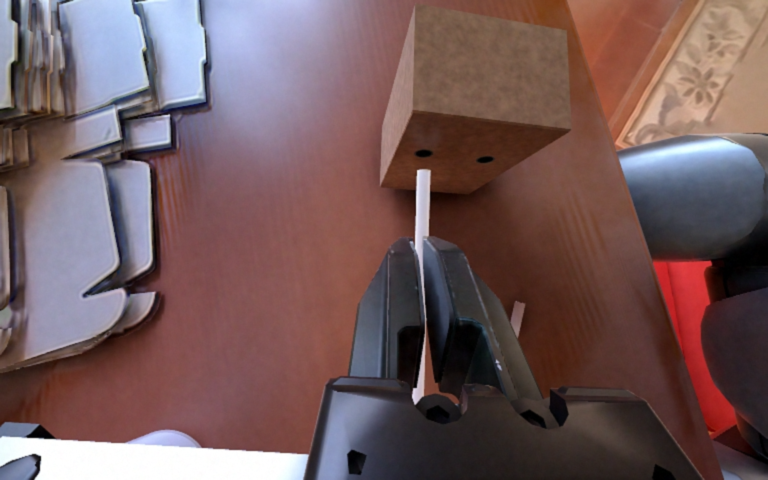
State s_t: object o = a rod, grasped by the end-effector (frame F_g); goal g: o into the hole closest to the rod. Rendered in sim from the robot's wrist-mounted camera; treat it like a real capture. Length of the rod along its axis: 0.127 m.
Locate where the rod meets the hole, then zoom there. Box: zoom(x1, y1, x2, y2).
zoom(360, 130, 480, 250)
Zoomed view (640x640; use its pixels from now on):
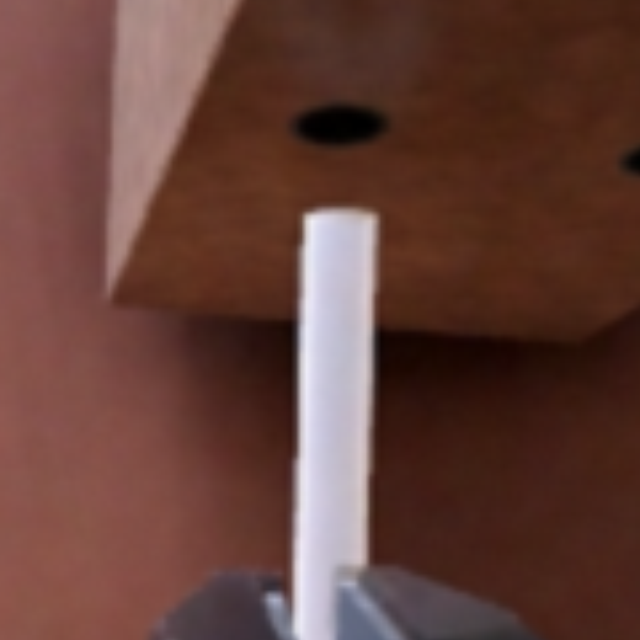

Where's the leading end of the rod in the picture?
[340, 216]

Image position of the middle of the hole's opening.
[339, 126]

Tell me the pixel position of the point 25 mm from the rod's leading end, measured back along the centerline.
[331, 559]

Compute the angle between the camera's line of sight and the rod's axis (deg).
81°

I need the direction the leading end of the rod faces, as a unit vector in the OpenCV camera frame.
[0.01, -1.00, -0.09]

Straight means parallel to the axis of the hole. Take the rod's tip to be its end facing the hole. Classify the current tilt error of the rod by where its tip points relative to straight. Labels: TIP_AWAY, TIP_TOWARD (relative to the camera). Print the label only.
TIP_TOWARD

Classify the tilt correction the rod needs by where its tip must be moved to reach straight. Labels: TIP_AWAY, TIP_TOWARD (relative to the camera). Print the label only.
TIP_AWAY
